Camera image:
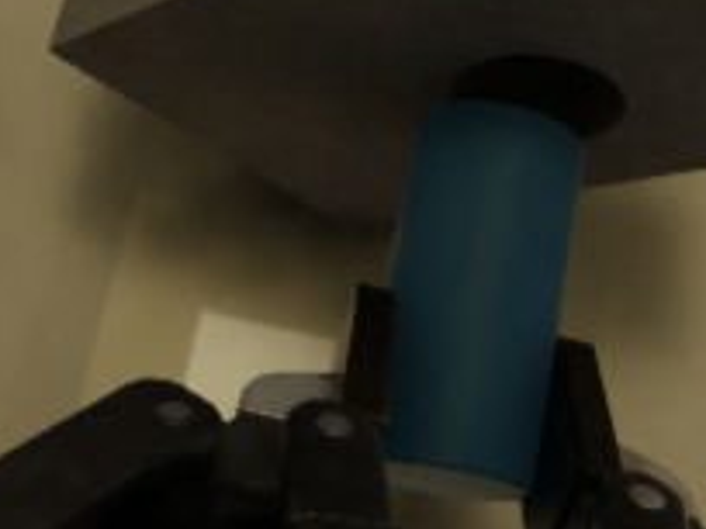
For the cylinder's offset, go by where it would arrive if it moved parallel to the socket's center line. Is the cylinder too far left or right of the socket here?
left

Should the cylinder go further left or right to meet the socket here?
right

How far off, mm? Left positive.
5 mm

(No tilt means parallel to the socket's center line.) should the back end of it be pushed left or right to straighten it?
right

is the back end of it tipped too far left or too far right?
left

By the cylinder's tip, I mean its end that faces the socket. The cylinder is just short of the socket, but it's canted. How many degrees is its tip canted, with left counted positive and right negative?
-3°

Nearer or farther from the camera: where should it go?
nearer

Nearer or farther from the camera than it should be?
farther
